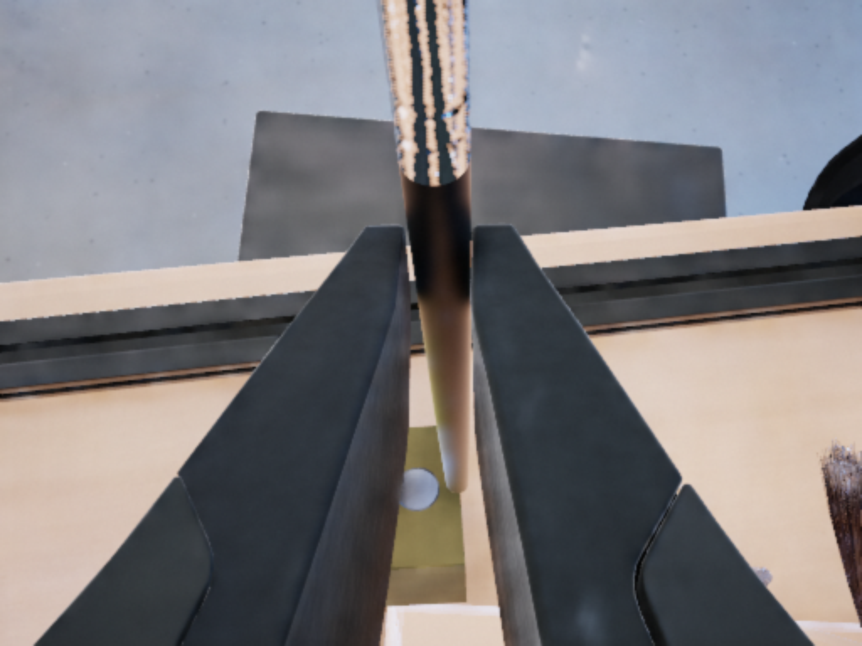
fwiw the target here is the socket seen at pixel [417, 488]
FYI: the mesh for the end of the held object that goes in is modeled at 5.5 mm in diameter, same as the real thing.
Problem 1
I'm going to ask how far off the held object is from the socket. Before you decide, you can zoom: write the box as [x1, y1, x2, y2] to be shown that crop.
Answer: [360, 390, 540, 570]
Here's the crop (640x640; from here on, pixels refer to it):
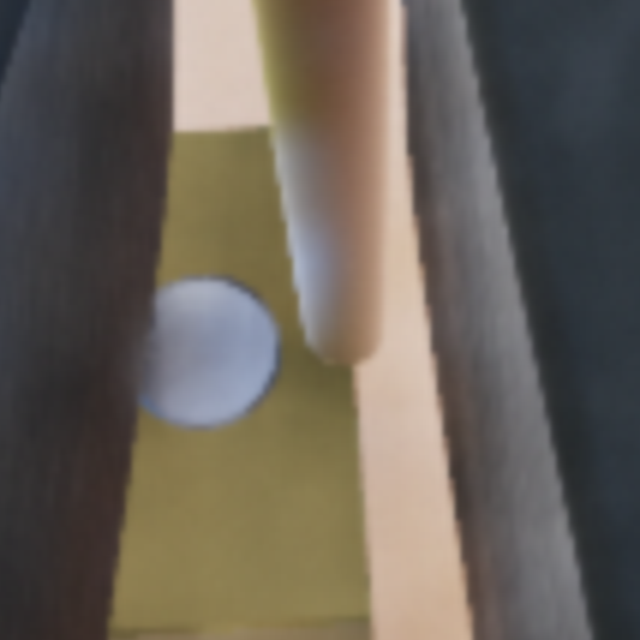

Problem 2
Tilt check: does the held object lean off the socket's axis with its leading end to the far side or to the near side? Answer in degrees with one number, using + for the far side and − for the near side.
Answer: 4.1

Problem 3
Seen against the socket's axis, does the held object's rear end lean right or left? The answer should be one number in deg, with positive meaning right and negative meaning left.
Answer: -0.7

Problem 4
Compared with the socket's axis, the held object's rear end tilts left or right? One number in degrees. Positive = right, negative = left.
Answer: -0.7
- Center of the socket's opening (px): [202, 350]
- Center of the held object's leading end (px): [345, 331]
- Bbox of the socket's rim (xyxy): [129, 280, 274, 422]
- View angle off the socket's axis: 18.6 degrees
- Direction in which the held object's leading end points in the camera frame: [0.05, 0.46, 0.89]
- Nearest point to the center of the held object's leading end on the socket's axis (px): [200, 339]
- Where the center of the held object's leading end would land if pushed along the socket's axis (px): [346, 342]
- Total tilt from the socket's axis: 4.2 degrees
